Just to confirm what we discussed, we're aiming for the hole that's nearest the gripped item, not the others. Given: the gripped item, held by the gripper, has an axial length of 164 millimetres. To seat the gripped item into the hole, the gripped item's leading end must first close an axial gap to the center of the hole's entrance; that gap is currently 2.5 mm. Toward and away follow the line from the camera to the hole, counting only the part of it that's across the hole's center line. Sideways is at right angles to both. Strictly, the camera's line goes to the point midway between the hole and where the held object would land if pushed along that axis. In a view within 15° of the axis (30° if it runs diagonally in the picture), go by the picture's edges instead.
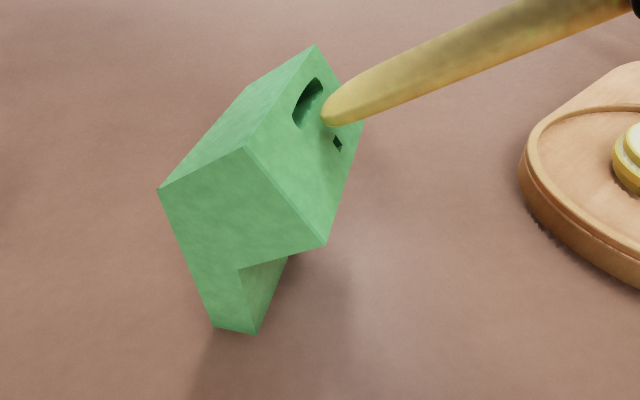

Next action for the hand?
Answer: Swing the gripped item's rear end 2° toward the top of the picture and 11° further from the camera, pivoting on its leading end. Shift the gripped item 4.1 mm toward the top of the picture and 3.0 mm nearer to the camera. Then guide it straight in.
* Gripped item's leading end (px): [326, 107]
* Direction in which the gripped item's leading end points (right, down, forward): [-0.73, 0.17, 0.66]
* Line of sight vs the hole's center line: 63°
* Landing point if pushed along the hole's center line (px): [319, 111]
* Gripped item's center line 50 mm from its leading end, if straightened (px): [515, 12]
